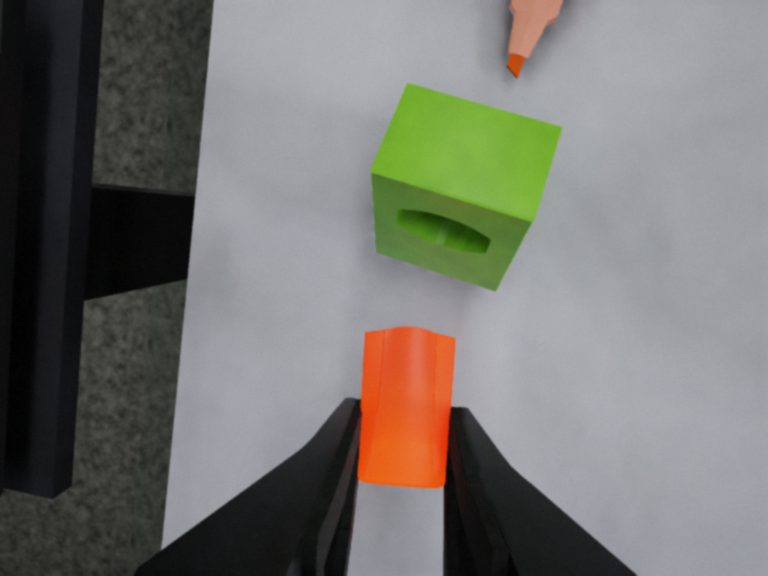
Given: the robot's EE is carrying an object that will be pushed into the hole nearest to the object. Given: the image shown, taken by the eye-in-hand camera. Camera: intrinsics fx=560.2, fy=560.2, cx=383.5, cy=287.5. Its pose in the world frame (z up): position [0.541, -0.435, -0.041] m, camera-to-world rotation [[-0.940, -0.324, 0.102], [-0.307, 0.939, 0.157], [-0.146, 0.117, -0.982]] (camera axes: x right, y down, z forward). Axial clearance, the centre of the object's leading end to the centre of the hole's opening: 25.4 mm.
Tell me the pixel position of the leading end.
(410, 326)
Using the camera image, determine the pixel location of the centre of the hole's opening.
(442, 231)
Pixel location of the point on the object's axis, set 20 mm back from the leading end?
(406, 402)
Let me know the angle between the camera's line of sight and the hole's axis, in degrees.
64
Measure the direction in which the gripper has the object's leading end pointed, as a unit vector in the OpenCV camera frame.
[0.07, -1.00, 0.07]
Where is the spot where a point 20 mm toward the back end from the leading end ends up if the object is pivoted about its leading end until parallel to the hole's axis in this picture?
(385, 397)
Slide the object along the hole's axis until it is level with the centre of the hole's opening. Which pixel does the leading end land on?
(440, 245)
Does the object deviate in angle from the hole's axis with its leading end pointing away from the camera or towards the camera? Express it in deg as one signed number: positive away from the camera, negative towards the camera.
-15
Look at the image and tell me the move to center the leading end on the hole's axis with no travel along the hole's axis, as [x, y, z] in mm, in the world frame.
[0.3, -4.0, 7.6]
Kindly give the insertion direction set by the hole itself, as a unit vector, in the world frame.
[0.00, -0.88, -0.47]
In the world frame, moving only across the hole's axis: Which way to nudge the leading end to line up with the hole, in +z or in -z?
+z
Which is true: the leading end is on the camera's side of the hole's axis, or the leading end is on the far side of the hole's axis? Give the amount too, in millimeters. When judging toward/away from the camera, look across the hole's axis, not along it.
8.6 mm to the far side
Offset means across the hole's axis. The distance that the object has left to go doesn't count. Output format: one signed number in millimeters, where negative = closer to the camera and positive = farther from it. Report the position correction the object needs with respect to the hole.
-8.6
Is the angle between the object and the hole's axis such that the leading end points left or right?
Left
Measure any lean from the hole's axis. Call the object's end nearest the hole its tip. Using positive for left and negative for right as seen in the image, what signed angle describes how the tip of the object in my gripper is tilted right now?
16°
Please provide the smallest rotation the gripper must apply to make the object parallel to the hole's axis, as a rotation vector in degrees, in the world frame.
[16, 7, -14]
